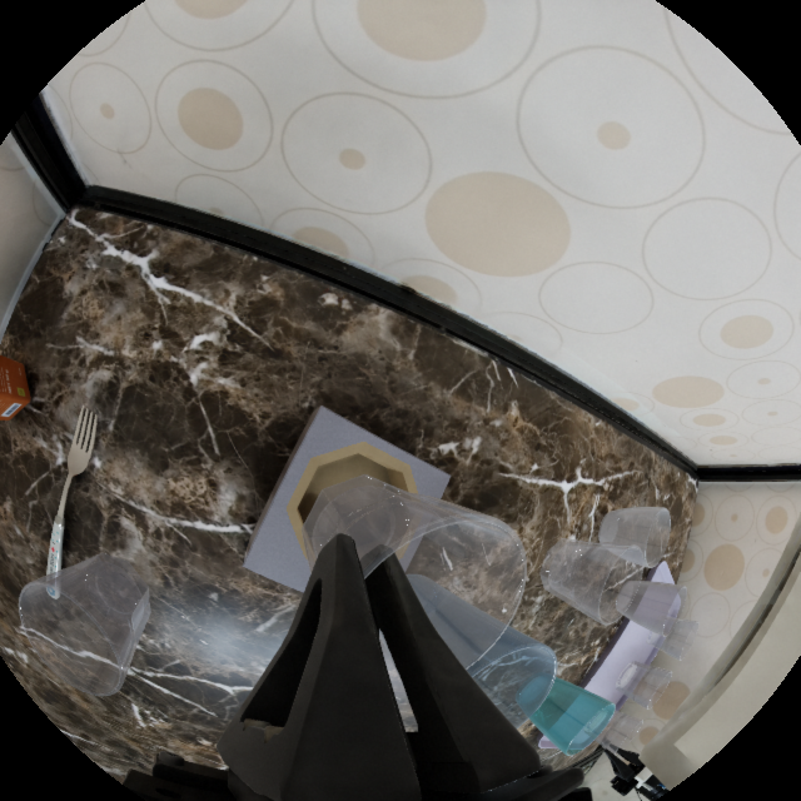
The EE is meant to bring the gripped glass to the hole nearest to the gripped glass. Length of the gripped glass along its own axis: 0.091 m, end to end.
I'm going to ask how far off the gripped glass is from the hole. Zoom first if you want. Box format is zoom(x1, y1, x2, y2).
zoom(200, 370, 520, 690)
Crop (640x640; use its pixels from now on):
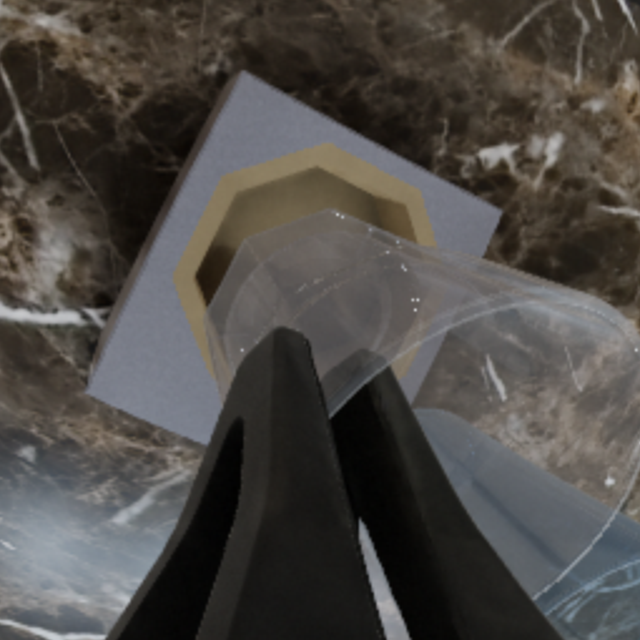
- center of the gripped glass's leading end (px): (316, 316)
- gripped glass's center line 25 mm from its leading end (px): (348, 353)
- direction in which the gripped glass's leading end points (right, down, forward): [-0.44, -0.04, 0.90]
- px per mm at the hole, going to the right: 3.3
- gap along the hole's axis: 7.0 mm
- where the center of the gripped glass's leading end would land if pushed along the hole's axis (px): (311, 310)
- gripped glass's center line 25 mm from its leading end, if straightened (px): (339, 342)
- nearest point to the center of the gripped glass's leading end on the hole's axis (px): (322, 289)

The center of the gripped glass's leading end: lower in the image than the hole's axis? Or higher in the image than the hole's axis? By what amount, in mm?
8.1 mm lower

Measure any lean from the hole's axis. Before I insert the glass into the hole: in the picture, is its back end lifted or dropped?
Dropped

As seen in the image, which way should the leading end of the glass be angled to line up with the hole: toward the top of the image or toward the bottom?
bottom

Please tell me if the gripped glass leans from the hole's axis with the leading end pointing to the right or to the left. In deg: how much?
6 degrees left

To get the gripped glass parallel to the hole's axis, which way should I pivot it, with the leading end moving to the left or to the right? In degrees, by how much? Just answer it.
6 degrees right
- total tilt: 10 degrees
